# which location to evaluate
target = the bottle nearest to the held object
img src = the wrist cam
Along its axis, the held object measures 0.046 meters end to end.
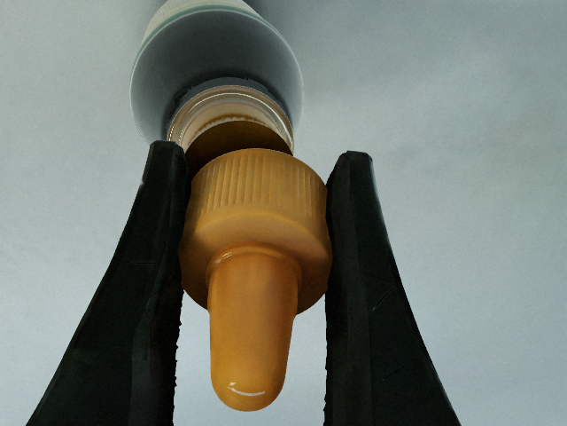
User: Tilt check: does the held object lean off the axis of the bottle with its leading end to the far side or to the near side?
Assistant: Near side

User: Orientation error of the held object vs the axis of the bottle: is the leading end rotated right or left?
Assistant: Right

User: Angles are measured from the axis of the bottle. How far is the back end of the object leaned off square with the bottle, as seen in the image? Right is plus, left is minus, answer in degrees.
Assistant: -12.4°

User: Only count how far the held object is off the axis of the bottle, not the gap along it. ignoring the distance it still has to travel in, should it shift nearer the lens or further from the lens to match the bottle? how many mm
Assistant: nearer the lens, 6.1 mm

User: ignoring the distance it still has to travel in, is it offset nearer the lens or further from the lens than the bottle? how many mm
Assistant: further from the lens, 6.1 mm

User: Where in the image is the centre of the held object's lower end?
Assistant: [258, 208]

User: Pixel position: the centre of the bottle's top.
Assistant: [238, 177]

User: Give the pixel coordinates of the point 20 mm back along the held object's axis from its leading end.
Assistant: [254, 276]

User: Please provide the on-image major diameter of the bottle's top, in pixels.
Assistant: 117

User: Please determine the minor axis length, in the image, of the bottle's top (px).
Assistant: 108

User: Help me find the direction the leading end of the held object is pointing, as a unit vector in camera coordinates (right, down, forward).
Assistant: [0.01, -0.64, 0.77]

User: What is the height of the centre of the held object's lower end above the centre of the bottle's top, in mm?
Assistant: 4.5

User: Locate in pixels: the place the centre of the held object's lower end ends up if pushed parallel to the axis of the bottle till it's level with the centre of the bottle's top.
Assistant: [256, 199]
